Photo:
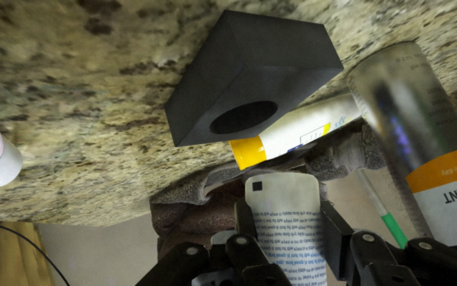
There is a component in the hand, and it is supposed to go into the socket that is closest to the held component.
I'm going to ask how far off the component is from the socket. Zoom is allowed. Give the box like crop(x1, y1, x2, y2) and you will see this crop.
crop(140, 16, 410, 286)
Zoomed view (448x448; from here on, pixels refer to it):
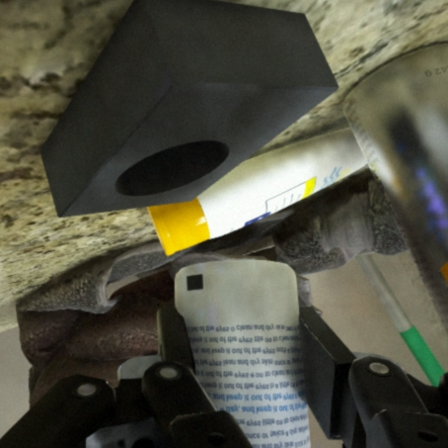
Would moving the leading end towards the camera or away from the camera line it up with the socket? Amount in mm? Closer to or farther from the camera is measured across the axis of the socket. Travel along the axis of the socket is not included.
Towards, 3.6 mm
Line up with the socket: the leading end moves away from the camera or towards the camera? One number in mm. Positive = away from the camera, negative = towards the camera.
-3.6
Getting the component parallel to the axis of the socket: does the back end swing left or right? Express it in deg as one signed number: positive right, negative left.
+17
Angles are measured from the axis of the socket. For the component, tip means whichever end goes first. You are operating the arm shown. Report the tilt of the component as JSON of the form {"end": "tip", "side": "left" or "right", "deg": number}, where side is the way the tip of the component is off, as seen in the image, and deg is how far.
{"end": "tip", "side": "right", "deg": 17}
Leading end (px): x=233, y=267
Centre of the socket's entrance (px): x=172, y=170
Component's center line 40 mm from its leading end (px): x=241, y=401
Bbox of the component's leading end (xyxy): [177, 258, 291, 274]
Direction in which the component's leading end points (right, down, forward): [-0.01, -0.97, 0.25]
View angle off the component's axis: 82 deg
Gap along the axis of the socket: 36.0 mm
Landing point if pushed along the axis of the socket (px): x=196, y=165
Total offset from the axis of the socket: 8.9 mm
